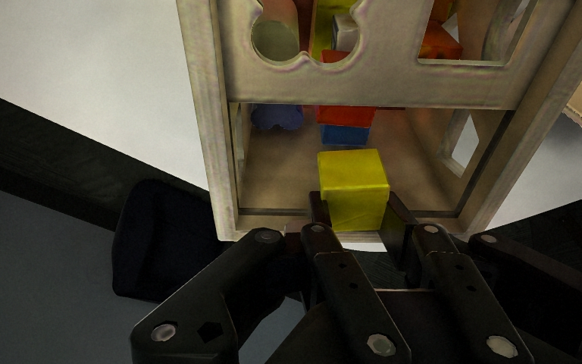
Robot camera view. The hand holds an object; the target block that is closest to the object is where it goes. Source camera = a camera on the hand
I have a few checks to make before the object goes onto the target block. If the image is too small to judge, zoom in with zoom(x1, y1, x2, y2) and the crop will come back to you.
zoom(250, 50, 430, 230)
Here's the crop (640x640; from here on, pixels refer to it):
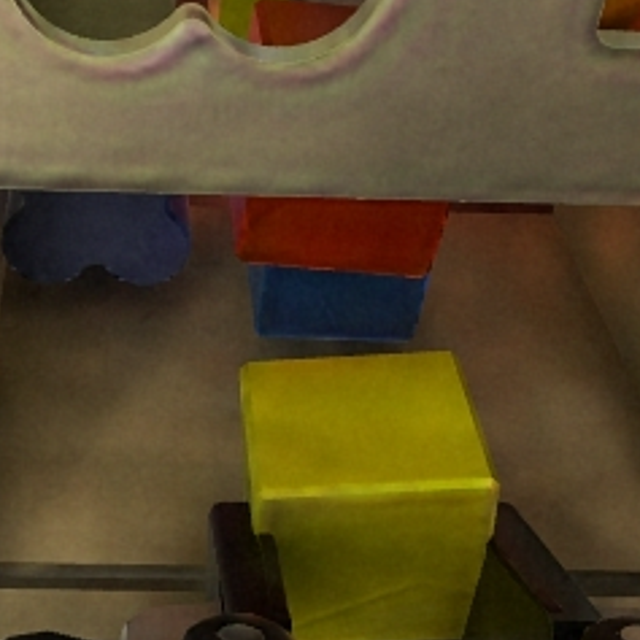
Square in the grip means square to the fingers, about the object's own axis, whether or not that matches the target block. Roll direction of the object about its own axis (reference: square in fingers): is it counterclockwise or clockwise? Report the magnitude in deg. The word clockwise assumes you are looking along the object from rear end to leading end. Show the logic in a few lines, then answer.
Across its leading end, its midline runs from [241, 441] to [448, 429]
Square in the fingers, that would run from [241, 433] to [446, 438]
So it's rolled about 6° counterclockwise
Final answer: counterclockwise, 6°
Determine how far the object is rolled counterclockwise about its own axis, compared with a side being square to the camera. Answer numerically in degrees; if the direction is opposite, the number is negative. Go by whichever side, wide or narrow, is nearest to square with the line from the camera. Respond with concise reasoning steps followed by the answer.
Across its leading end, its midline runs from [241, 441] to [448, 429]
Square to the camera, that would run from [243, 455] to [448, 415]
So it's rolled about 10° clockwise
Final answer: -10
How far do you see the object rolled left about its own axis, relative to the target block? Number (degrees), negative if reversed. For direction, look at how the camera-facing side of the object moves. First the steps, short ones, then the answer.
Across its leading end, its midline runs from [241, 441] to [448, 429]
Matched to the target block, that would run from [241, 431] to [446, 439]
So it's rolled about 7° left
Final answer: 7
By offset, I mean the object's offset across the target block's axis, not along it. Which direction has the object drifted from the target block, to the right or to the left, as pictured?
It has drifted to the left.
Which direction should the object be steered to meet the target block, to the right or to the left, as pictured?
It should be steered to the right.
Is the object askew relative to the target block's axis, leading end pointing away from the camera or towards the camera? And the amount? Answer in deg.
0°
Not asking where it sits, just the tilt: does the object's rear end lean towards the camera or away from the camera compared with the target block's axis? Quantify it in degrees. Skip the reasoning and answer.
0°
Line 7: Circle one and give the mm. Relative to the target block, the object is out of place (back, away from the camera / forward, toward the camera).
Forward, toward the camera, 2.7 mm
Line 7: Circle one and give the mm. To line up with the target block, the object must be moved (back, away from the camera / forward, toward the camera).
Back, away from the camera, 2.7 mm
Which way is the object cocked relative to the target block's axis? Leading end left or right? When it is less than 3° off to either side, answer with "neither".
neither
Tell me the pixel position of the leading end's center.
[344, 435]
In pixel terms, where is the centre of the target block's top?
[347, 274]
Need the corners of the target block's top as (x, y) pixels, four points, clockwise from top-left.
[274, 194], [449, 203], [414, 346], [254, 339]
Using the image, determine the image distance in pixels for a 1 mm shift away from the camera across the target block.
4.8
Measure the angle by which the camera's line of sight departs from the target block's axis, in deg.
34°
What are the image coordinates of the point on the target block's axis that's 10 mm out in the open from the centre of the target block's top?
[355, 306]
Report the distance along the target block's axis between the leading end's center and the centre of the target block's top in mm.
44.5 mm
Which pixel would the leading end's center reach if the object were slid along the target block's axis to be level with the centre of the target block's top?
[312, 269]
